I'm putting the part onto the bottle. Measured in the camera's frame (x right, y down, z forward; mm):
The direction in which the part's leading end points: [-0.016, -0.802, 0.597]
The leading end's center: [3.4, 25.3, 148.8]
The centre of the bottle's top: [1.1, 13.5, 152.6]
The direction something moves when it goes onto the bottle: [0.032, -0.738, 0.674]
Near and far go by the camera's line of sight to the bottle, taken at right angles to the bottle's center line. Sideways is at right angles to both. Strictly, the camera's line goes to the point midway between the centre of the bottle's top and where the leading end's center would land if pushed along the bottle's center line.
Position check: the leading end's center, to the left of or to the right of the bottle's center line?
right
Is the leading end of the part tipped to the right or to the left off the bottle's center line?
left
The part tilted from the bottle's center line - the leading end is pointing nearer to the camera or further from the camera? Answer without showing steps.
nearer
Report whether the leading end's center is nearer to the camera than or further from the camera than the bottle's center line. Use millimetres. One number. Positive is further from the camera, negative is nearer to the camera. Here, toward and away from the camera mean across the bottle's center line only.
5.2
